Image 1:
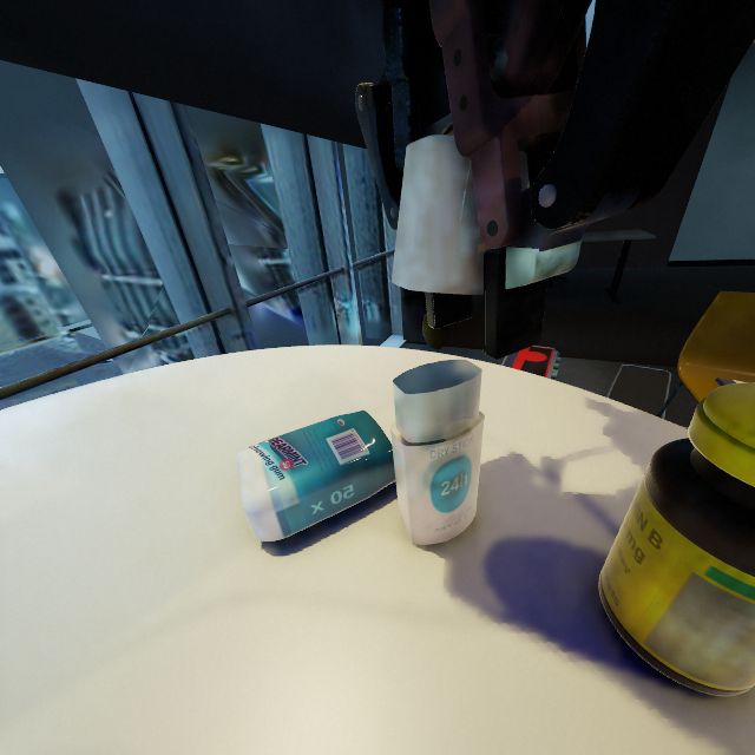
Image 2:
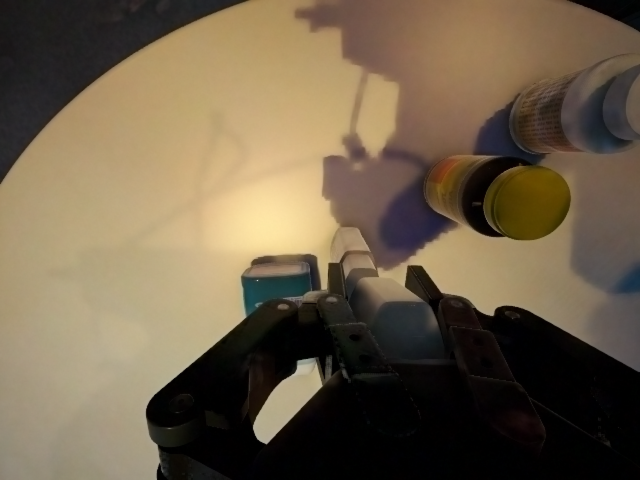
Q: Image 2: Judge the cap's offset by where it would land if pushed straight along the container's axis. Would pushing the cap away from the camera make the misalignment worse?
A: No

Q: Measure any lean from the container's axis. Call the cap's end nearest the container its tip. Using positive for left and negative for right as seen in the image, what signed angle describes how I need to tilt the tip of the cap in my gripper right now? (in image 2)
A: -6°

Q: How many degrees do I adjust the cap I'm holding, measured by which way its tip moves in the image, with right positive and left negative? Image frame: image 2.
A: 6°

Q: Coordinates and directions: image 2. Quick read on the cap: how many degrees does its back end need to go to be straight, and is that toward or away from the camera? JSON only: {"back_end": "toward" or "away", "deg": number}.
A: {"back_end": "away", "deg": 10}

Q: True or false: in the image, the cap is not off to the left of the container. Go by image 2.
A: True

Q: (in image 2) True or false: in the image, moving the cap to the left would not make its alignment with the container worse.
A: True
